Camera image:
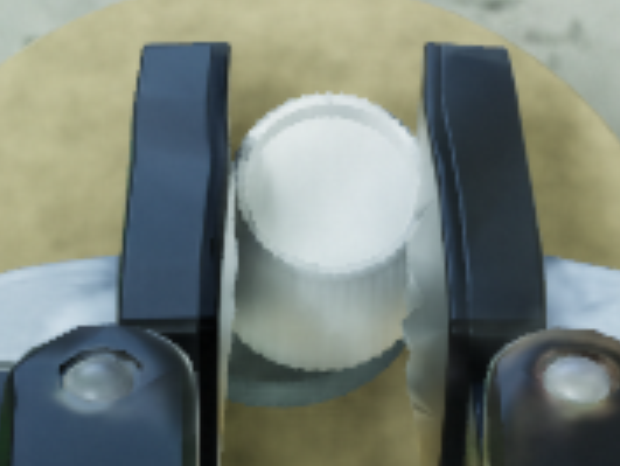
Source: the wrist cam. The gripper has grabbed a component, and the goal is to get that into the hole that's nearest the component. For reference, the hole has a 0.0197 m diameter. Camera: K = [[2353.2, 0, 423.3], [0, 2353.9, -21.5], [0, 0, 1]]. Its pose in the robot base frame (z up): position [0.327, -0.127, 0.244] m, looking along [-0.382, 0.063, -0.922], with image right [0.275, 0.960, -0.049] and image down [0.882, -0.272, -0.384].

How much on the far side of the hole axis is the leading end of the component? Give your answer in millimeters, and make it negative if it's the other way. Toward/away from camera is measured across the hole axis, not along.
-0.4
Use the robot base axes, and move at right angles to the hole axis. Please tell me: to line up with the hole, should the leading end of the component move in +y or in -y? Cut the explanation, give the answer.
-y
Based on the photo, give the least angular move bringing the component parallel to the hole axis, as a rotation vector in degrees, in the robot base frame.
[-4, -13, 2]
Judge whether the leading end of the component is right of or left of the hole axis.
right
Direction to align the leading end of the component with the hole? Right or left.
left
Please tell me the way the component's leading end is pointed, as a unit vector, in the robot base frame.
[0.03, -0.14, -0.99]
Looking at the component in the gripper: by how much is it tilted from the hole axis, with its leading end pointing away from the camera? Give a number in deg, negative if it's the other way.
14
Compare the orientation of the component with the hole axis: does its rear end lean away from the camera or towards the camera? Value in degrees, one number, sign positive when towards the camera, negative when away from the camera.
14
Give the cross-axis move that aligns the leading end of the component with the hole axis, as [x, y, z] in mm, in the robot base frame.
[-1.4, -3.0, 0.2]
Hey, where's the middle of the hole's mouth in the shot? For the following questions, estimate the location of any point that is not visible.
(279, 283)
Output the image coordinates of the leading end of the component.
(320, 268)
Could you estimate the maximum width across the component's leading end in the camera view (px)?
220 px
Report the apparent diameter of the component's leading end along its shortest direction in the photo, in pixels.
206 px
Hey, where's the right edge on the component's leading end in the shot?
(429, 275)
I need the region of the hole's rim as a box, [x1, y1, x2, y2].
[163, 188, 395, 382]
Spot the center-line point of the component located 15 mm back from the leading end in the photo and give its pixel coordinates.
(327, 204)
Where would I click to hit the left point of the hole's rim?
(163, 276)
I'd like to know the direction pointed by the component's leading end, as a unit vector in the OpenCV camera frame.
[-0.08, 0.45, 0.89]
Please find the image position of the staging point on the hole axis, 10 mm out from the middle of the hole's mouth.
(283, 216)
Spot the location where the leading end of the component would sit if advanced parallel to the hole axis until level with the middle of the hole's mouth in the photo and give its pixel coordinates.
(318, 289)
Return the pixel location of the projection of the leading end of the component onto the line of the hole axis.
(280, 262)
